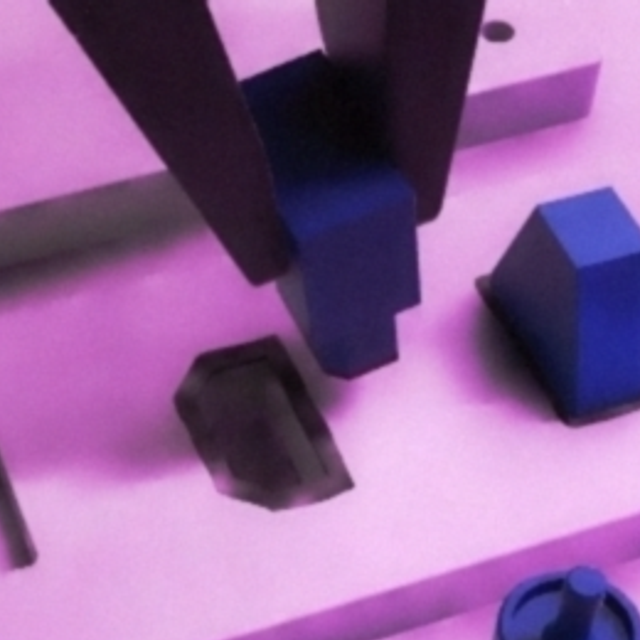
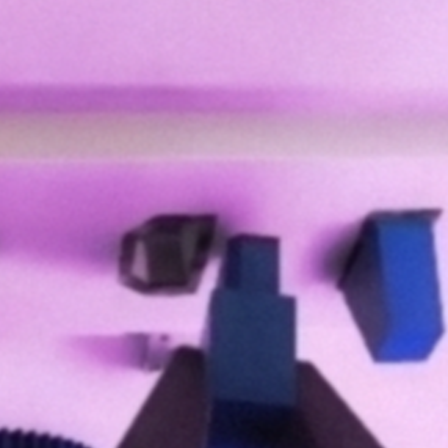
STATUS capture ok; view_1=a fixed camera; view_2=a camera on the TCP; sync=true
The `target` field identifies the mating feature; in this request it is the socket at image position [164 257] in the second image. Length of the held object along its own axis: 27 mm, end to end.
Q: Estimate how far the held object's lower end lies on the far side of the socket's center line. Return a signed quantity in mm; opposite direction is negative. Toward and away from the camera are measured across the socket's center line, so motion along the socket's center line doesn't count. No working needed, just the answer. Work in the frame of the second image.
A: -4
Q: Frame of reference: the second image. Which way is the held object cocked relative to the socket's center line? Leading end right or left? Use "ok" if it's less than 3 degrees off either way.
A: right
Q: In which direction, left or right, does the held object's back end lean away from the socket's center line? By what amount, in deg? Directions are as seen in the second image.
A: left, 10 degrees
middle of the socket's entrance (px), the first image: (255, 425)
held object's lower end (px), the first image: (333, 318)
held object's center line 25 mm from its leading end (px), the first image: (311, 154)
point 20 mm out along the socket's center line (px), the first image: (259, 290)
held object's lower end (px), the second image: (246, 263)
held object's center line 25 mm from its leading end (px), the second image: (240, 421)
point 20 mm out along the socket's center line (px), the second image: (177, 373)
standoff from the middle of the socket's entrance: 6 mm
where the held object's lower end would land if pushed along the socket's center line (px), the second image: (241, 232)
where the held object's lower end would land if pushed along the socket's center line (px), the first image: (330, 354)
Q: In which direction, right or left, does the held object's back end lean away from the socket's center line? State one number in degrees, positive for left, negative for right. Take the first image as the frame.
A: 8
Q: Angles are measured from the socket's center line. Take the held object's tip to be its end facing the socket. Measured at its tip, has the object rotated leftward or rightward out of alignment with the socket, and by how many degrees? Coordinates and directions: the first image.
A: Rightward, 8°
